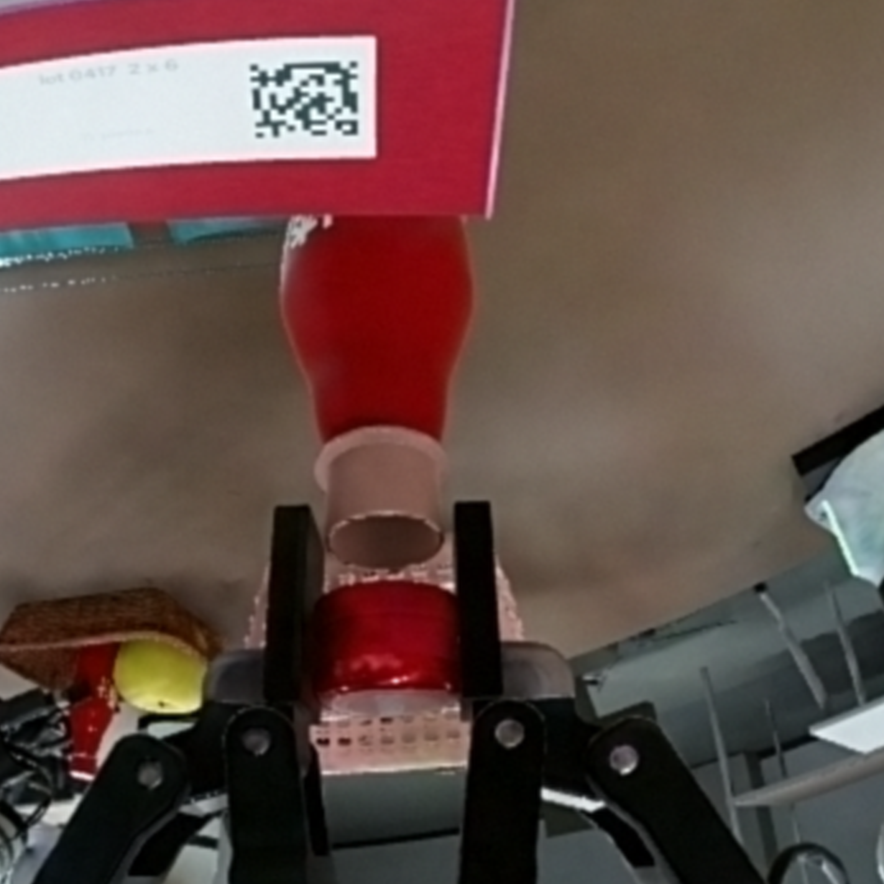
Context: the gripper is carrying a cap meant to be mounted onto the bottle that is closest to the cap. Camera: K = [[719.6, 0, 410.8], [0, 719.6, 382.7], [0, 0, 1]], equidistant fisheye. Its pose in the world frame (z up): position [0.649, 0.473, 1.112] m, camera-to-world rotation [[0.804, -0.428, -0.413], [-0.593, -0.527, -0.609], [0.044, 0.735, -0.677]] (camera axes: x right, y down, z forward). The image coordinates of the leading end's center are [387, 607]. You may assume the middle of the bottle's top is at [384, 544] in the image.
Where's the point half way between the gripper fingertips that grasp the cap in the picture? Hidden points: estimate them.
[385, 532]
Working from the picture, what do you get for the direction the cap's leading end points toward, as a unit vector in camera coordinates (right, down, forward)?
[-0.05, -0.78, 0.62]
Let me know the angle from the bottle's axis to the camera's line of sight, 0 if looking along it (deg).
60
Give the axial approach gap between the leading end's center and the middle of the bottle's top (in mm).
13
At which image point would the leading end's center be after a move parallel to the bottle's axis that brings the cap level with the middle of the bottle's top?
[385, 549]
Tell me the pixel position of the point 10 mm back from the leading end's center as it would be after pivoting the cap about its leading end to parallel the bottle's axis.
[388, 656]
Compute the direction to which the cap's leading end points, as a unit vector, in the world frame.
[0.04, 0.06, -1.00]
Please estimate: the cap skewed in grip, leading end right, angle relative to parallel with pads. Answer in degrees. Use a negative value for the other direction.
-1
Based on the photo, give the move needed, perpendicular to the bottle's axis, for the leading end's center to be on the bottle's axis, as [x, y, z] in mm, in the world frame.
[1.3, 1.9, 0.0]
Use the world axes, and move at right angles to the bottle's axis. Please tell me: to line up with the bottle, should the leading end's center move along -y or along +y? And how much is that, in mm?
2 mm +y
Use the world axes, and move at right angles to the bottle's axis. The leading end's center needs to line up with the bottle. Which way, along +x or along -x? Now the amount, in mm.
1 mm +x
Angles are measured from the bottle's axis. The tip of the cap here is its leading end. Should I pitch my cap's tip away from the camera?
Yes.
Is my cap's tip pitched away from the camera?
No.
